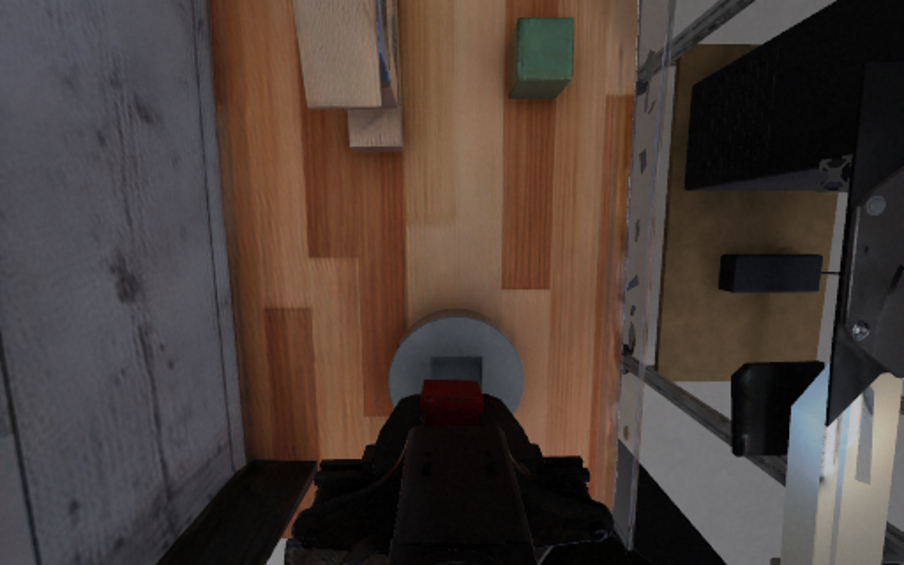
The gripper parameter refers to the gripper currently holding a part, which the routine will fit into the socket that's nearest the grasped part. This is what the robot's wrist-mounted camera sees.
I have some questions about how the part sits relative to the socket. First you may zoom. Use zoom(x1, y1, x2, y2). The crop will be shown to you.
zoom(360, 300, 540, 480)
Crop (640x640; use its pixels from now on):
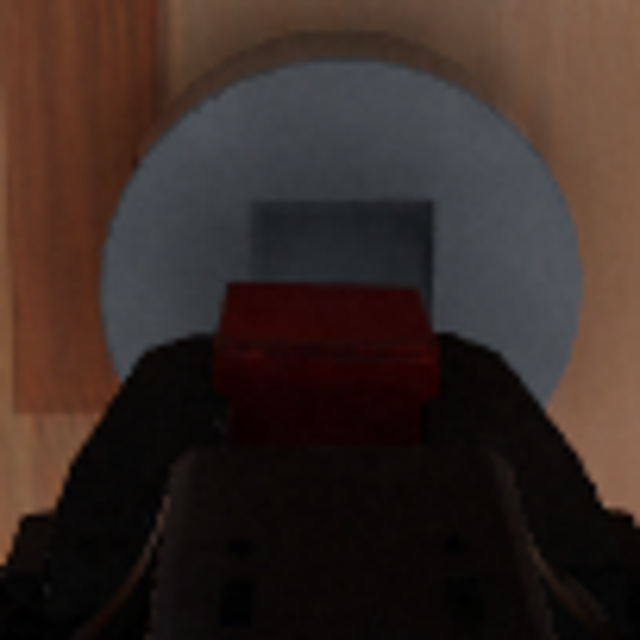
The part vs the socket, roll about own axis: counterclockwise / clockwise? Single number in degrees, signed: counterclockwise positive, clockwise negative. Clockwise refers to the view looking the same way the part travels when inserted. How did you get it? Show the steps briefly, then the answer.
Across its leading end, its midline runs from (222, 381) to (416, 385)
Matched to the socket, that would run from (222, 384) to (416, 382)
So it's rolled about 2° clockwise
=> -2
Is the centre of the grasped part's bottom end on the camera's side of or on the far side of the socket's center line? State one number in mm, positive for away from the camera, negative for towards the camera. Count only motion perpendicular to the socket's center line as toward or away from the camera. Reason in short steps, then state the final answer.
Leading end at (319, 383), socket at (341, 294)
Gap along the axis ≈ 27.7 mm
Pushed straight in, it lands at (316, 305)
Its miss has a component of 9.5 px away from the camera
Scale that way ≈ 5.73 px/mm
Offset = 9.5 / 5.73 = 1.7 mm
=> +1.7
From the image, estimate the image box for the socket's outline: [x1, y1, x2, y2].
[248, 199, 434, 387]
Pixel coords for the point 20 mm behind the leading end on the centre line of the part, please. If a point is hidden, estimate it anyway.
(321, 434)
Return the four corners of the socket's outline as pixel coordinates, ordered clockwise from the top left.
(248, 200), (434, 199), (432, 385), (249, 387)
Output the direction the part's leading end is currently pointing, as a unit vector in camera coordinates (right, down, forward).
[-0.02, 0.00, 1.00]
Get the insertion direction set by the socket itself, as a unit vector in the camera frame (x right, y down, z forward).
[-0.02, -0.13, 0.99]
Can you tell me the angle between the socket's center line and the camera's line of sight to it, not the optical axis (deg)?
23°
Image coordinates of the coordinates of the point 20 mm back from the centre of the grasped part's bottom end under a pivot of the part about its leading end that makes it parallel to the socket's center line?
(322, 454)
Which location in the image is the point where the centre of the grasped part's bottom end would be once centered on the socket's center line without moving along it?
(348, 370)
